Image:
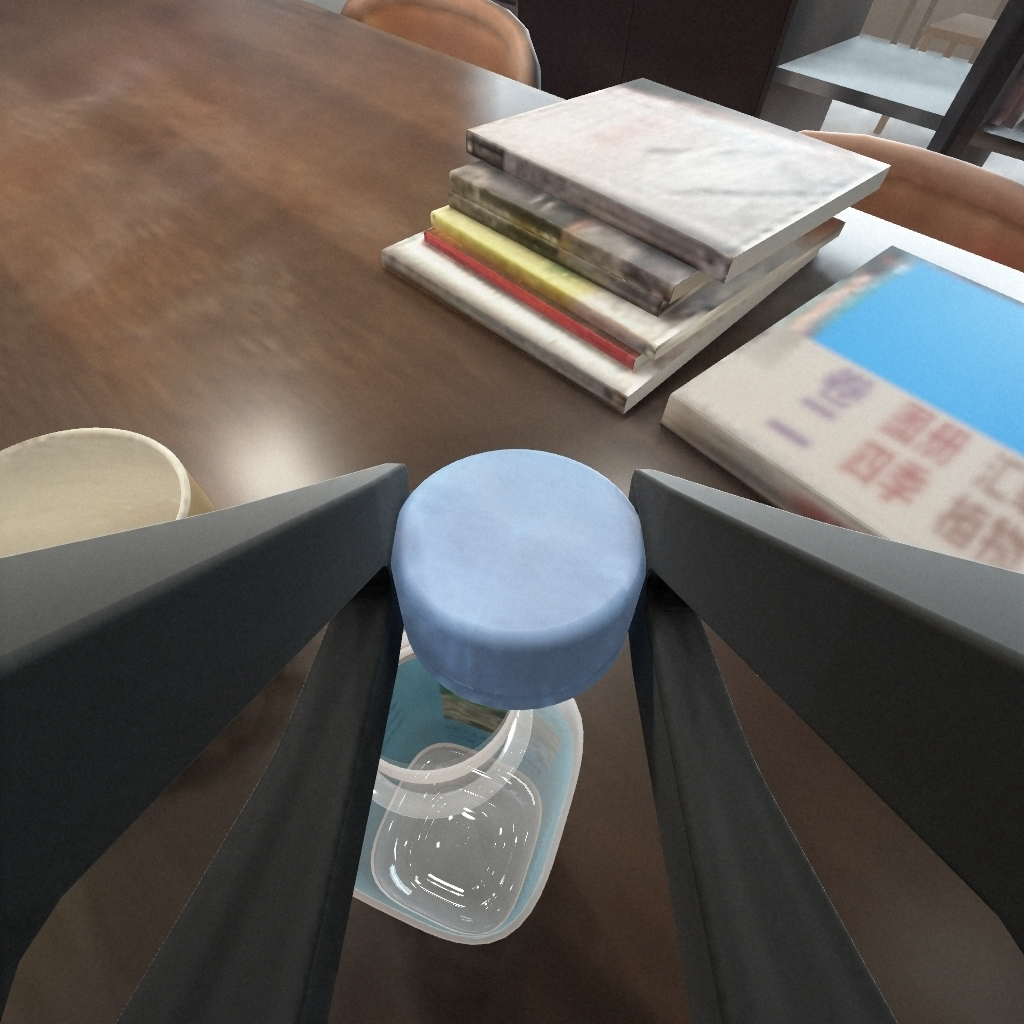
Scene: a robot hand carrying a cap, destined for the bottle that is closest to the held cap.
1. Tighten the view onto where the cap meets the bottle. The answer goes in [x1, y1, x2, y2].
[220, 400, 820, 1000]
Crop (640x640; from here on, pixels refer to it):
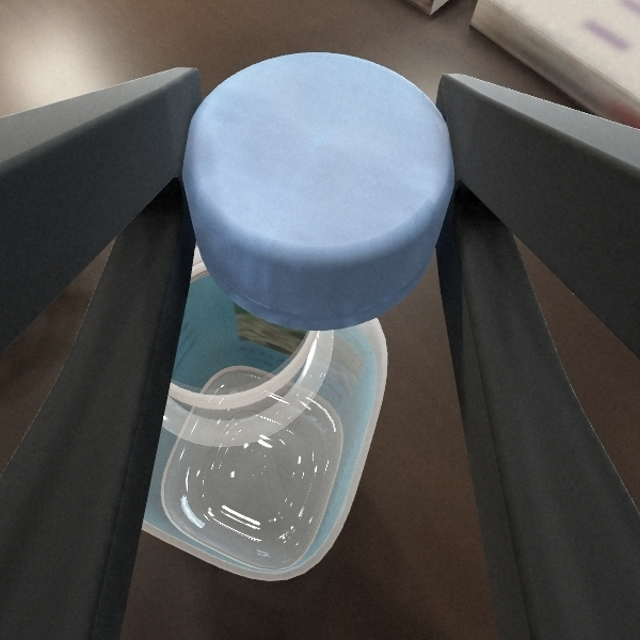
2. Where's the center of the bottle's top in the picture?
(223, 291)
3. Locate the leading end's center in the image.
(316, 216)
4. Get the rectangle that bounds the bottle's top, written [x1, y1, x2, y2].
[121, 205, 321, 397]
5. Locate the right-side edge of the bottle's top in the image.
(323, 287)
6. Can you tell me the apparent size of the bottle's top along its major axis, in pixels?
204 px
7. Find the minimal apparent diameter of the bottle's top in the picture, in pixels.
188 px
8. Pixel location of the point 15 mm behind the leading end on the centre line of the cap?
(319, 142)
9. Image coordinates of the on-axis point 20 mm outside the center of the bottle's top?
(210, 222)
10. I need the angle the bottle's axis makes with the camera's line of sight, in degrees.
22 degrees
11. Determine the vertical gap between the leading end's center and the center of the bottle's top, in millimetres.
10.3 mm
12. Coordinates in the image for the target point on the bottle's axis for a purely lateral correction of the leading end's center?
(217, 259)
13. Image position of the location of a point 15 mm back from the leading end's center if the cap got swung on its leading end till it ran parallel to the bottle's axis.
(322, 150)
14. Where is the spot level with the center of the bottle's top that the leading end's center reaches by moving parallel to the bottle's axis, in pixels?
(312, 251)
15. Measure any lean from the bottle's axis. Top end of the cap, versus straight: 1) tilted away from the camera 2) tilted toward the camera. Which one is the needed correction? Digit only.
2
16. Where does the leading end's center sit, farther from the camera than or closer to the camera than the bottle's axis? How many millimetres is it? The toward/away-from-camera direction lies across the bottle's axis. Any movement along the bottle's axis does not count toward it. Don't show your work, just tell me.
farther, 5.3 mm
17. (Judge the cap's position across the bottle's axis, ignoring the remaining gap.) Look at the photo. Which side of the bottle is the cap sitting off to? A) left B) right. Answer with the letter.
B
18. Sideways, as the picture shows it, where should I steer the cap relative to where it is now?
Further left
